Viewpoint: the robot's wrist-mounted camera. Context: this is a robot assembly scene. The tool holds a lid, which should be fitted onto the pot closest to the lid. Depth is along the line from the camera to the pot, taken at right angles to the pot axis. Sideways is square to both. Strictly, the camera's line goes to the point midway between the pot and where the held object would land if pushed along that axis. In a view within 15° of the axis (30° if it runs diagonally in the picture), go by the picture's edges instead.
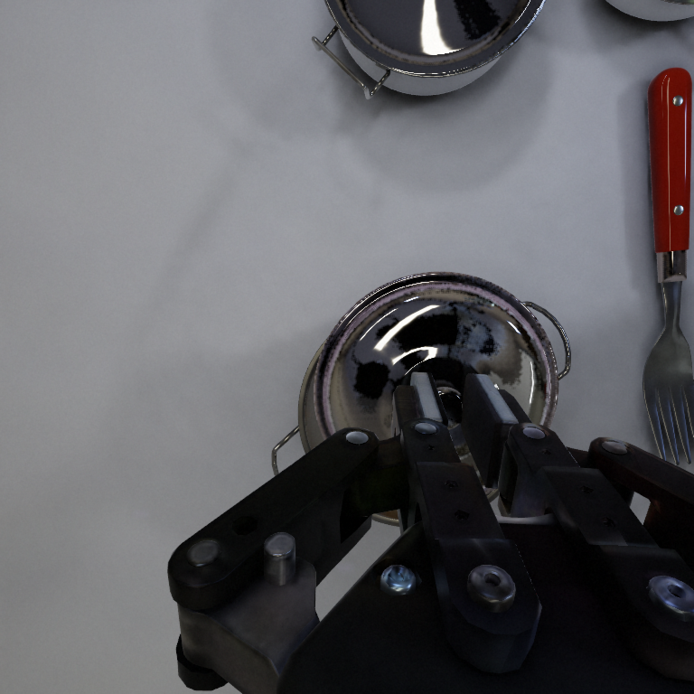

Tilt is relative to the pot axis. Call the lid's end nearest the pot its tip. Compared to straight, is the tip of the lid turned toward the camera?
Yes
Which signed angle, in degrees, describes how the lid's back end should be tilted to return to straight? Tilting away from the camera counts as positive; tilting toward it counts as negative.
-5°
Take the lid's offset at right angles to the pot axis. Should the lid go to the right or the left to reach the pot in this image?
The left
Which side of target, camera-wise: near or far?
Near.
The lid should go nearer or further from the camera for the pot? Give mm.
Further, 6.9 mm.
